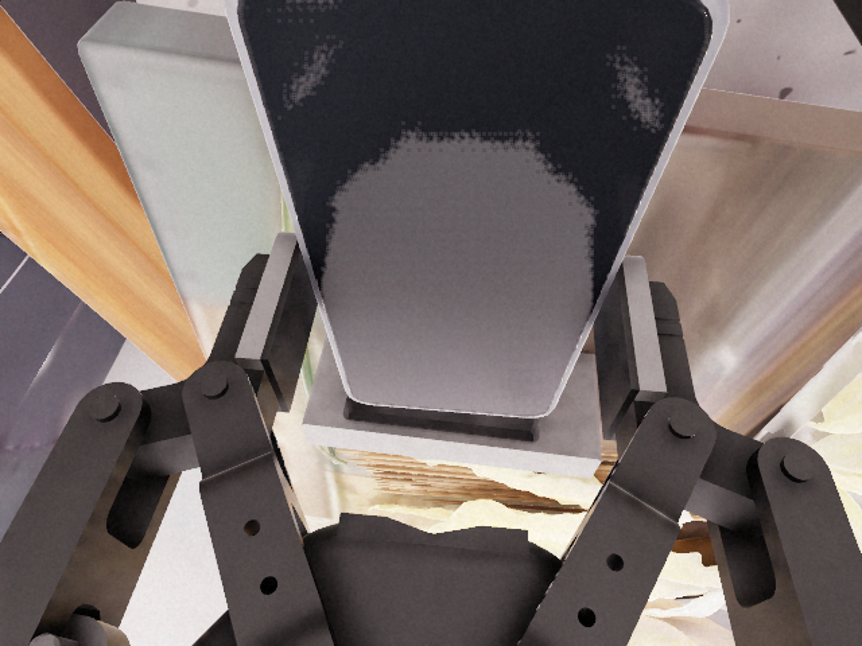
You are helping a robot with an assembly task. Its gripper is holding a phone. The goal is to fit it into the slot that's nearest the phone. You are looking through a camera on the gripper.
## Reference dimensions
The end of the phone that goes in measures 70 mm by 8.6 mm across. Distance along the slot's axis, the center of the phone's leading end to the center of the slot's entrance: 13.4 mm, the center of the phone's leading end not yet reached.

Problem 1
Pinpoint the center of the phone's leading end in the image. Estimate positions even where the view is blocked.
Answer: (448, 401)
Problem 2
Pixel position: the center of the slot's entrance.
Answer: (441, 418)
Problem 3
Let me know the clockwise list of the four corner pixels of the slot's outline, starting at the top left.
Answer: (347, 394), (539, 416), (539, 442), (341, 419)
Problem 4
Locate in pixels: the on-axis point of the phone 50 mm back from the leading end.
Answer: (453, 329)
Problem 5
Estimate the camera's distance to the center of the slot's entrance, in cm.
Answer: 21.6 cm
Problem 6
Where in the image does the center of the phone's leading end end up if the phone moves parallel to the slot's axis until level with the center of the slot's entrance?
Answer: (446, 419)
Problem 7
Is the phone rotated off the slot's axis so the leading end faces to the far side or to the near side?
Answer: far side
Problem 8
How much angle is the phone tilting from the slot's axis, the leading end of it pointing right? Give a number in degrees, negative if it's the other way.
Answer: 1
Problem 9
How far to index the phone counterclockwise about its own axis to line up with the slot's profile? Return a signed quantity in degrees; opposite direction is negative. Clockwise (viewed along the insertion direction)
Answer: -1
